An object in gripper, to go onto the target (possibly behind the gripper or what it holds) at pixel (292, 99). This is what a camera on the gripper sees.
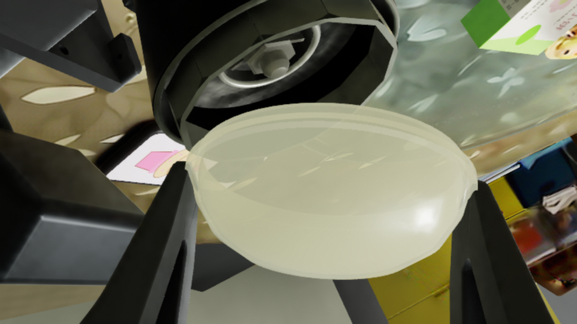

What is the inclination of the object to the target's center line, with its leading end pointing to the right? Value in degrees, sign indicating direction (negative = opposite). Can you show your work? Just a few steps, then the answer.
Leading end at (329, 171)
20 mm back along its center line: (324, 265)
If it were straight, that would be at (372, 258)
The difference has a component of 46.1 px to the left
At about 5.19 px/mm, that's 46.1 / 5.19 = 8.9 mm
Its tail end leans asin(8.9 / 20) = 26° that way, so its leading end points to the right
Final answer: 26

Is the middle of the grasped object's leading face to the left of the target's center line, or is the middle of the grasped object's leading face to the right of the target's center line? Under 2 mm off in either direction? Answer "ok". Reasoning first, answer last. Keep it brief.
Leading end at (329, 171), target at (292, 99)
Gap along the axis ≈ 18.7 mm
Pushed straight on, it lands at (293, 98)
Its miss has a component of 1.2 px to the right
Scale that way ≈ 4.58 px/mm
Offset = 1.2 / 4.58 = 0.3 mm
Final answer: ok

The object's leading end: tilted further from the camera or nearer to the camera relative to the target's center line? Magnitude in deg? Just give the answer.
8 deg further

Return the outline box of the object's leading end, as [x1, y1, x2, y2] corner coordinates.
[197, 102, 465, 216]

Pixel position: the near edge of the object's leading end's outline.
(305, 102)

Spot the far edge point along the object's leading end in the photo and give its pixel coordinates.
(344, 217)

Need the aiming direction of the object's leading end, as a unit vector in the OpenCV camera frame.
[0.08, -0.90, 0.43]
